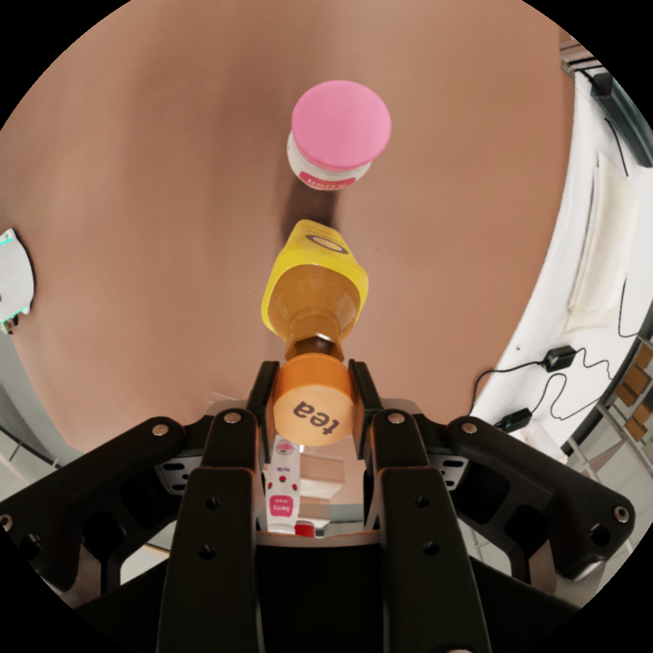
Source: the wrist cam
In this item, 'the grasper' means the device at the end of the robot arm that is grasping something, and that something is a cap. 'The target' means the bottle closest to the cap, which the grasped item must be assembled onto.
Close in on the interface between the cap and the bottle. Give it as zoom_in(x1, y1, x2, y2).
zoom_in(230, 290, 380, 440)
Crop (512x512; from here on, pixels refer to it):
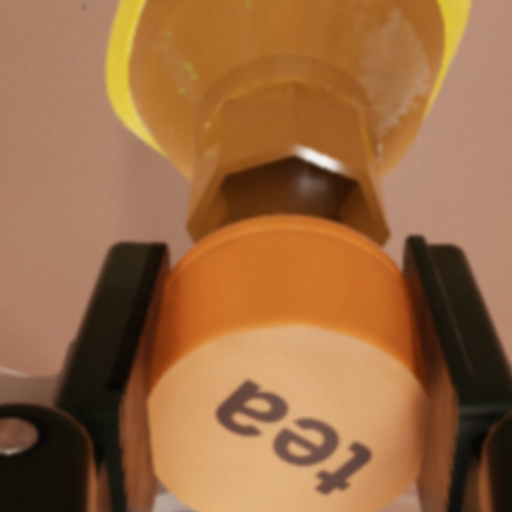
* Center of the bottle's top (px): (288, 232)
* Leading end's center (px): (286, 321)
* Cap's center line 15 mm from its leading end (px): (287, 405)
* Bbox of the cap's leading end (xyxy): [157, 210, 414, 414]
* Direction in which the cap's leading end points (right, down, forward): [-0.05, -0.41, 0.91]
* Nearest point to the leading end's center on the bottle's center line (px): (290, 284)
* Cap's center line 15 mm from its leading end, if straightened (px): (288, 413)
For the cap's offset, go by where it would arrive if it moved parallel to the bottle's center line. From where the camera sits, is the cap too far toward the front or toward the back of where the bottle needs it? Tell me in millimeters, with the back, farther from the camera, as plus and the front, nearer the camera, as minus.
+5.8 mm
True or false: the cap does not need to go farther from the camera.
True
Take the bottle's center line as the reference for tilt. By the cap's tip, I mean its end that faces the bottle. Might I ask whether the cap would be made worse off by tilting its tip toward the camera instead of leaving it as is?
No
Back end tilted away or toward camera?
toward
